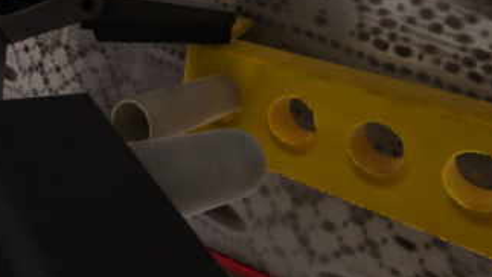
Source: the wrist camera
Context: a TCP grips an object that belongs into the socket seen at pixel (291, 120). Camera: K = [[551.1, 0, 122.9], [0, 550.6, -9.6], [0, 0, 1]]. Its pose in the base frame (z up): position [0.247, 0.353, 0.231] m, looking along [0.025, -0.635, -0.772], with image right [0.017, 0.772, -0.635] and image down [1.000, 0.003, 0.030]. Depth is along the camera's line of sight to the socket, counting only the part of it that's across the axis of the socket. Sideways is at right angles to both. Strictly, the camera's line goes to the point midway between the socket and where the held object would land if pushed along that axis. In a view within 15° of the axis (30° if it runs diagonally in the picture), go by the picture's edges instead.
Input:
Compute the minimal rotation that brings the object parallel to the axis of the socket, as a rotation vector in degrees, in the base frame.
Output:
[-8, 6, 0]
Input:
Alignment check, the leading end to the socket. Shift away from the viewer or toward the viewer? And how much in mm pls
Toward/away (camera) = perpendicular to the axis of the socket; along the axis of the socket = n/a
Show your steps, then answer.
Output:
Leading end at (246, 159), socket at (291, 120)
Gap along the axis ≈ 60.6 mm
Pushed straight in, it lands at (332, 109)
Its miss has a component of 40.7 px toward the viewer
Scale that way ≈ 2.77 px/mm
Offset = 40.7 / 2.77 = 14.7 mm
=> away, 14.7 mm
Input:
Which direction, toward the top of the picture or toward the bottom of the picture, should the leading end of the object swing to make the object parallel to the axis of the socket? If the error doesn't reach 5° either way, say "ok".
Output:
up
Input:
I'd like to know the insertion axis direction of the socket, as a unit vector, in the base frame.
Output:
[0.00, 0.00, -1.00]
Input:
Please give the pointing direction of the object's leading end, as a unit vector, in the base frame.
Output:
[0.10, 0.14, -0.98]
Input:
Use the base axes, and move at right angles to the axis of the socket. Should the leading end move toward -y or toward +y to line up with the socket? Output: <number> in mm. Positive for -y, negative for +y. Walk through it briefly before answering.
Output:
Move toward the bottom of the picture ≈ -3.4 mm, along [0.82, 0.57, 0.00]
Move away from the viewer ≈ 14.7 mm, along [0.57, -0.82, 0.00]
y: -3.4 × 0.57 + 14.7 × -0.82 = -14.0 mm
=> 14.0
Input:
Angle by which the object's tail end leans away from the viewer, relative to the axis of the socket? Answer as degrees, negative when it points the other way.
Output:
4
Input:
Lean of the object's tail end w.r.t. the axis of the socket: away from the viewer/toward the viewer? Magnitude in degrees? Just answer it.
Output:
away, 4°
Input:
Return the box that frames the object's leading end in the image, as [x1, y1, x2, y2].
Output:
[224, 131, 270, 188]
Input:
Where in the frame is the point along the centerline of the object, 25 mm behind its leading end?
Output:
(176, 176)
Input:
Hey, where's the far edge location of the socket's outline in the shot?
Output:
(273, 130)
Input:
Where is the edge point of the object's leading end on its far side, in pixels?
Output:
(227, 170)
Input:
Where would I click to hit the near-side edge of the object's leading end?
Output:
(266, 148)
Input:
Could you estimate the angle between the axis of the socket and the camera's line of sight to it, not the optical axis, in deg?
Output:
27°
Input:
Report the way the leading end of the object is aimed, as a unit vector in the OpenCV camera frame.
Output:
[0.74, 0.07, 0.67]
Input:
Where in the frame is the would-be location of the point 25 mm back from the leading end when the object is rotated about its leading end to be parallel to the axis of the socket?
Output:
(190, 192)
